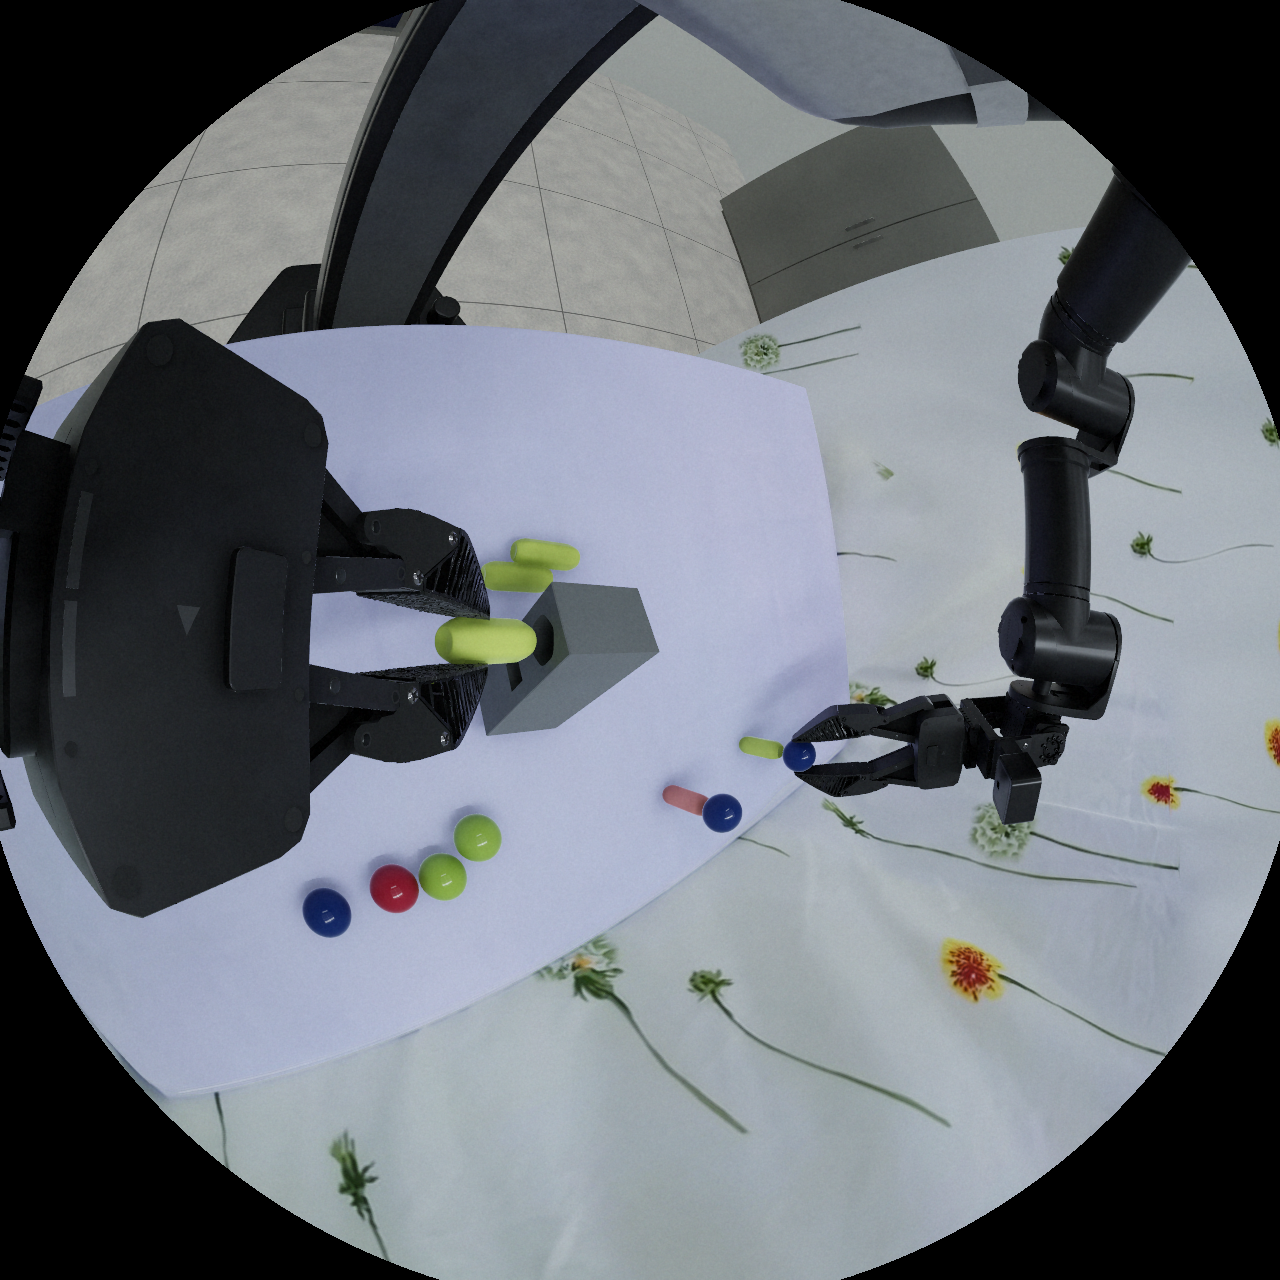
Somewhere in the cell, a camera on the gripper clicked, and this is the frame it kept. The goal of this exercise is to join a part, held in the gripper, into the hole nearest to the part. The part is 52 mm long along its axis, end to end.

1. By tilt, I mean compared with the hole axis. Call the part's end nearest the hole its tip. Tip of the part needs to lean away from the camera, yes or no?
No
